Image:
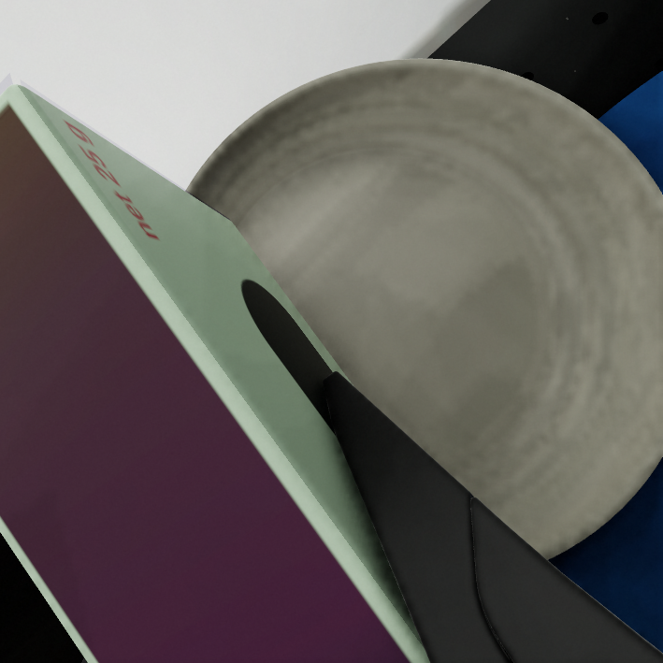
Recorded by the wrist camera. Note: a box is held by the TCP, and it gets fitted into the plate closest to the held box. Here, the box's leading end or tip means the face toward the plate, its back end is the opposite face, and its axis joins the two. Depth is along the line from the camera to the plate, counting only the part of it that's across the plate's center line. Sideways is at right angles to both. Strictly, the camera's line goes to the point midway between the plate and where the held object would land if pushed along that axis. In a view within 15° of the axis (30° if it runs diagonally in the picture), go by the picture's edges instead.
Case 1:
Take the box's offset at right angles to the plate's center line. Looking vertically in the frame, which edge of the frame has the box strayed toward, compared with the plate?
The bottom edge
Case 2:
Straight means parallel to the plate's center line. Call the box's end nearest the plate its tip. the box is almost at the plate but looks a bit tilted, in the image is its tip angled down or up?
its tip is angled up.
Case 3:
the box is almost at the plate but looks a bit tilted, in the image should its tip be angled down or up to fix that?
its tip should be angled down.
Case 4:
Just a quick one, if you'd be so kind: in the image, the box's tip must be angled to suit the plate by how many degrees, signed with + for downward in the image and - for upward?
+9.4°
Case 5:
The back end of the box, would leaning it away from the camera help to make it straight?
Yes
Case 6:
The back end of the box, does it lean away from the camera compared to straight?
No
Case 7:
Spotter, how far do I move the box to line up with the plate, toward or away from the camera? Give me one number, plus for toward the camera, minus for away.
+24.0 mm
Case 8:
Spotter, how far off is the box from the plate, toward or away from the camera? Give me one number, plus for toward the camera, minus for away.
-24.0 mm
